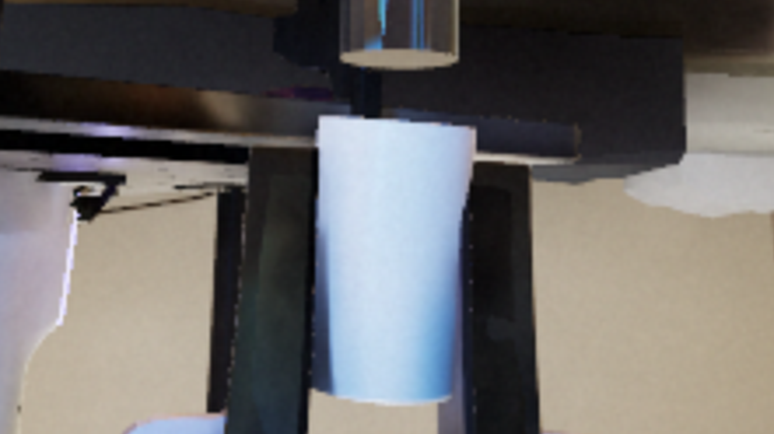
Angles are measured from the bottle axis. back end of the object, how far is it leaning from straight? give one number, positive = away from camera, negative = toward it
+4.4°

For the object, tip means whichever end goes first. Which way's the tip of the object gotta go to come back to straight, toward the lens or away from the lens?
Away

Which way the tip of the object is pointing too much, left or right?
It points too much to the right.

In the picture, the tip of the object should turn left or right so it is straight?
left
